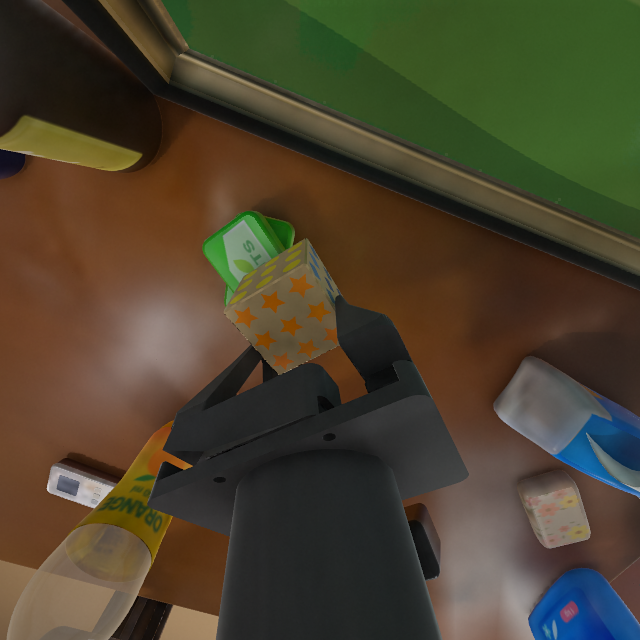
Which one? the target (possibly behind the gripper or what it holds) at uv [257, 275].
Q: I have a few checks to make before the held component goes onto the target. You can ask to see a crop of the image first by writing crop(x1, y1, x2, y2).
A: crop(120, 110, 440, 430)
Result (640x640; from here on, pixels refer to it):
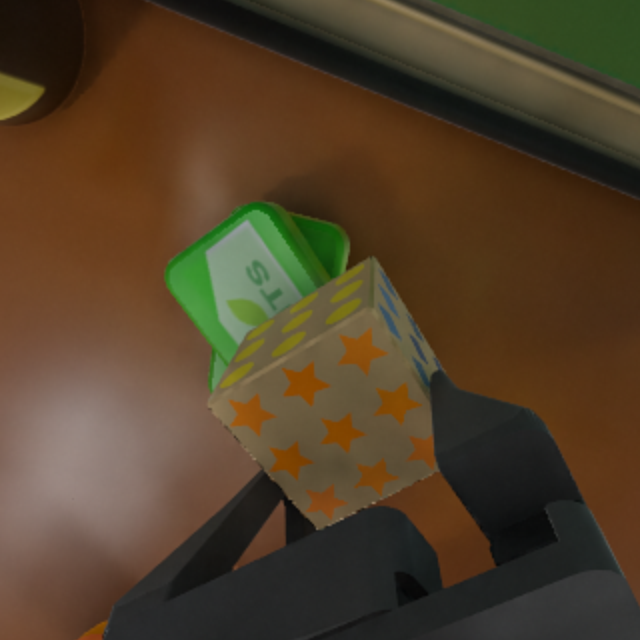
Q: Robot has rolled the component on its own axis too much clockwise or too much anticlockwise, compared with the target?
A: clockwise
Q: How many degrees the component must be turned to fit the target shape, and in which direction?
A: 2° counterclockwise
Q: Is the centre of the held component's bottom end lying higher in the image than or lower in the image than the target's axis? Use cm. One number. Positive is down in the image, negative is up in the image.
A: 0.7
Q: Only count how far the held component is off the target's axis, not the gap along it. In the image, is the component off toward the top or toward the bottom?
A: Bottom
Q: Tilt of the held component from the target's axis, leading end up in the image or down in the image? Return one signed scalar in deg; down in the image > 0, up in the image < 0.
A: -9
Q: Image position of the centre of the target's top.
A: [274, 330]
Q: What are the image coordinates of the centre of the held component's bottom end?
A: [350, 356]
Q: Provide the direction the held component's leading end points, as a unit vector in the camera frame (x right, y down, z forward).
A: [-0.03, -0.50, 0.87]
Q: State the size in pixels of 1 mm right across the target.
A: 2.6
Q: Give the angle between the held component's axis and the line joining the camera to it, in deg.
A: 24°
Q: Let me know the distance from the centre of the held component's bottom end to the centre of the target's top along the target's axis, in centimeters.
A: 1.1 cm
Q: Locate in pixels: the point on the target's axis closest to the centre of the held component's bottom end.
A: [266, 335]
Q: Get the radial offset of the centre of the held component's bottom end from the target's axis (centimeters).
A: 3.1 cm
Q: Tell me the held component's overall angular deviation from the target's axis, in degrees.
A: 10°
